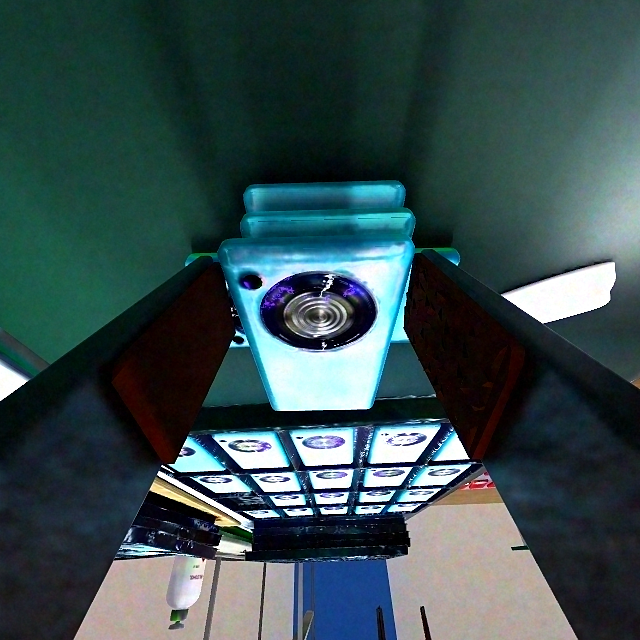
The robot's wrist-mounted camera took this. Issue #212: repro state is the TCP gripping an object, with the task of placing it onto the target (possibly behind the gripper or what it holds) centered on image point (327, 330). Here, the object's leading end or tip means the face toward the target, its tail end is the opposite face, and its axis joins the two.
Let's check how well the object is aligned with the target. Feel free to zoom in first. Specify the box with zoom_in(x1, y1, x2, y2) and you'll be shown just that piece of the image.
zoom_in(50, 100, 440, 490)
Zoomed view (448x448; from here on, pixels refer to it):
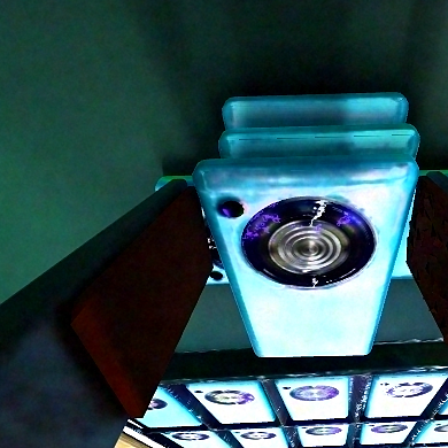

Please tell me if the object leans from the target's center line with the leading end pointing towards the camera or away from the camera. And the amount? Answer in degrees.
0°

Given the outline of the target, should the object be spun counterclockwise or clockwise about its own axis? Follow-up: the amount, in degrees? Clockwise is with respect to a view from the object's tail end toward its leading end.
0°

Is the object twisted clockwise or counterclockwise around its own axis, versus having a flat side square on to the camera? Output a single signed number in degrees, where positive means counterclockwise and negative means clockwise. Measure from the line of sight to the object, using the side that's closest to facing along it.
1
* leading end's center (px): [310, 281]
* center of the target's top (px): [319, 265]
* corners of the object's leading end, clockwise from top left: [192, 157], [418, 150], [369, 343], [256, 346]
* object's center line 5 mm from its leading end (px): [310, 292]
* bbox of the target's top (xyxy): [218, 138, 421, 331]
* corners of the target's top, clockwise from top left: [218, 144], [421, 138], [371, 328], [265, 331]
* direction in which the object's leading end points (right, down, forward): [-0.01, -0.75, 0.66]
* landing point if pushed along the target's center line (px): [309, 265]
